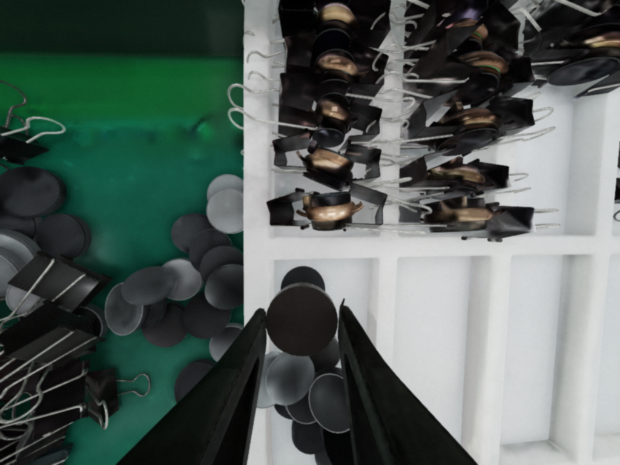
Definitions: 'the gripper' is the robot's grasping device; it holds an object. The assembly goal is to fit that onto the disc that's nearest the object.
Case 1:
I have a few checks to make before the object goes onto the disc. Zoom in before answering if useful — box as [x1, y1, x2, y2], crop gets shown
[210, 210, 380, 380]
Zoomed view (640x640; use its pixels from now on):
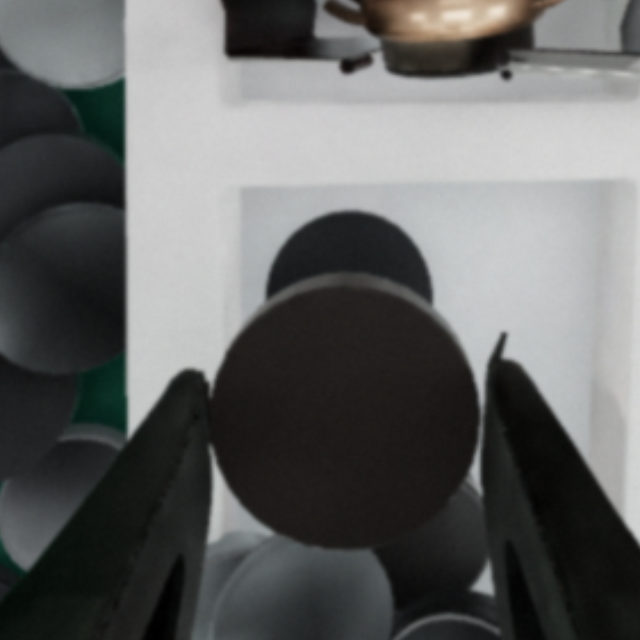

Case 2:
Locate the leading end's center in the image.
[346, 395]

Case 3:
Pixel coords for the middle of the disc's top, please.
[350, 299]

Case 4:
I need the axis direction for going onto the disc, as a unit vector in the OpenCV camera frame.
[-0.10, -0.05, 0.99]

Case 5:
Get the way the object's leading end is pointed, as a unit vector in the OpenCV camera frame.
[-0.01, -0.05, 1.00]

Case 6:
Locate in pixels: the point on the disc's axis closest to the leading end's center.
[385, 485]

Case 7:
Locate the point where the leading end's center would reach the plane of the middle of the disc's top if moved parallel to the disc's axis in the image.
[327, 247]

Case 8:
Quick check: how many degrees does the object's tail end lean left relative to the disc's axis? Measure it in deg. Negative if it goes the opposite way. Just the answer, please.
5

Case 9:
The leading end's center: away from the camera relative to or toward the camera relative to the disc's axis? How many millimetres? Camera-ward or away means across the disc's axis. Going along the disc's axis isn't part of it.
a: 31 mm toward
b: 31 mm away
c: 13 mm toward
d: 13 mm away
c

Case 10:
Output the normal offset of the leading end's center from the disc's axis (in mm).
14
